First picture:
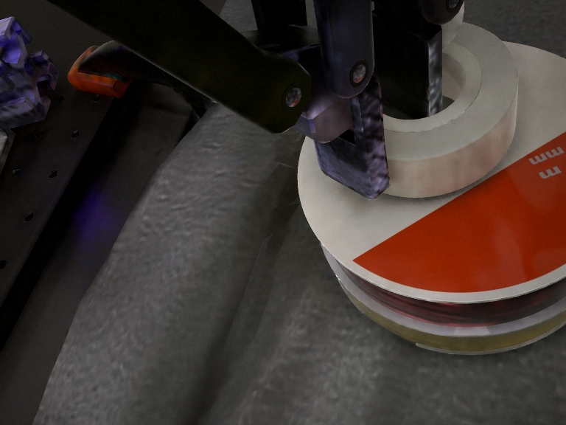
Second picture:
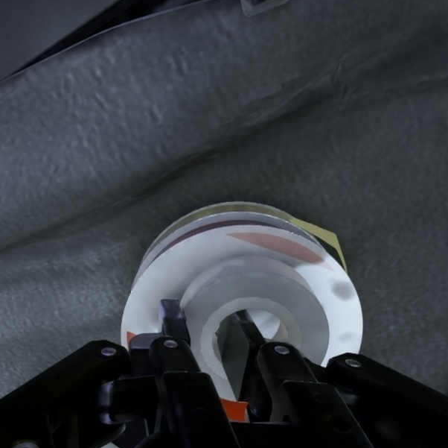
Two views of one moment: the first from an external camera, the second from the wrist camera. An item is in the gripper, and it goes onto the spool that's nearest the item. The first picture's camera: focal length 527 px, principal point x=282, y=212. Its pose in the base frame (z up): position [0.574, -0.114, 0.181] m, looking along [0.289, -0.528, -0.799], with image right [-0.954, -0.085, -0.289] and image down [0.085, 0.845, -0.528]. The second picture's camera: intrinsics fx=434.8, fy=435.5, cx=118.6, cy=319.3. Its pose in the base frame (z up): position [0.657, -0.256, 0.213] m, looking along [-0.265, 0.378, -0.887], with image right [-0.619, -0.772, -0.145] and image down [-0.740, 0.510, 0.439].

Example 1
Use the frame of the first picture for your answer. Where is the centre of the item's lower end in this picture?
x=422, y=126

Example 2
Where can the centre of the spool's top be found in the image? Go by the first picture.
x=451, y=150

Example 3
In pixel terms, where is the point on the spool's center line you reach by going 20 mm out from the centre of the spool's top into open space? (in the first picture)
x=449, y=106

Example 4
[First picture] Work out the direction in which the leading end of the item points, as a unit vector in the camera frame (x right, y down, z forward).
[0.31, 0.52, 0.80]

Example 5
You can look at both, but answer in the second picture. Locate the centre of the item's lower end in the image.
x=245, y=320

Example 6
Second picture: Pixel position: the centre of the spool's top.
x=236, y=342

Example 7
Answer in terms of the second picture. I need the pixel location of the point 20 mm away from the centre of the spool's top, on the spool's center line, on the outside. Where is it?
x=240, y=367

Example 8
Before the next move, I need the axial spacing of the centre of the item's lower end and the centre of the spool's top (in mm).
2.8 mm

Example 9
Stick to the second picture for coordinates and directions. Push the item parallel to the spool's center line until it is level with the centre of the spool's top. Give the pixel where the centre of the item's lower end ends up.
x=244, y=317

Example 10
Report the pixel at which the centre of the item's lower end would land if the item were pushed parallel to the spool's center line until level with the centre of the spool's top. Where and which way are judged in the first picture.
x=423, y=131

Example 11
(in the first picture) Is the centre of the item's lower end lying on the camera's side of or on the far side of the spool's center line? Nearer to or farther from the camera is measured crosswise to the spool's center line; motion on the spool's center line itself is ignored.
far side

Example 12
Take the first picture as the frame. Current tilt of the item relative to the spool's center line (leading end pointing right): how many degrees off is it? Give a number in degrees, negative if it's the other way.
1.3

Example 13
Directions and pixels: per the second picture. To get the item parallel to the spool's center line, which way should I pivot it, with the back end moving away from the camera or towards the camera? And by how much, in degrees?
away, 1.0°
